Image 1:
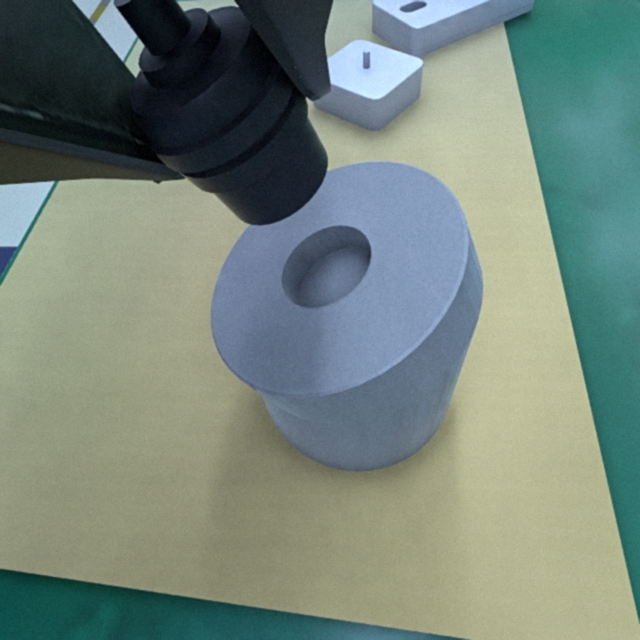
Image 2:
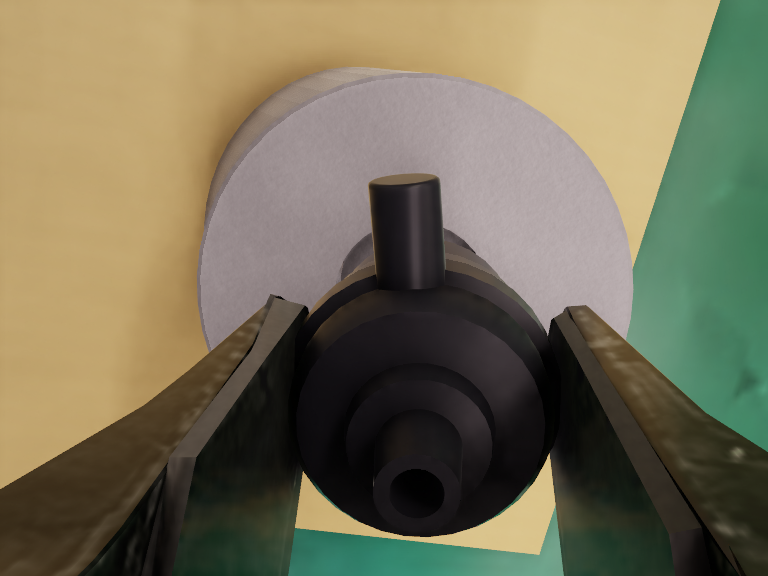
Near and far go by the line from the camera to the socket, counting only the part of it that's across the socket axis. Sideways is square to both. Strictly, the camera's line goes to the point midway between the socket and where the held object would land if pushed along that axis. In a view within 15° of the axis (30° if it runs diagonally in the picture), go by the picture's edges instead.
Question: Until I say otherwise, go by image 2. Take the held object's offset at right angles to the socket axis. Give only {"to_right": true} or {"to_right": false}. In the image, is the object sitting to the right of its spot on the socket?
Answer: {"to_right": true}
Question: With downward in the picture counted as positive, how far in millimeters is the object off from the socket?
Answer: -3.6 mm
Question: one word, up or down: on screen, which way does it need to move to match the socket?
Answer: down
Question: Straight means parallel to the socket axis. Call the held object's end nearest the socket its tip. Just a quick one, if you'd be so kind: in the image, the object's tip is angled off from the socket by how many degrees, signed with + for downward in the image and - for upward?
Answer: -3.6°
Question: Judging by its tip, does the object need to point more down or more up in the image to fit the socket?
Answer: down
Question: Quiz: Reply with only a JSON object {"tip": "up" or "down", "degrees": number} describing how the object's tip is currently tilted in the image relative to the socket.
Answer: {"tip": "up", "degrees": 3.6}
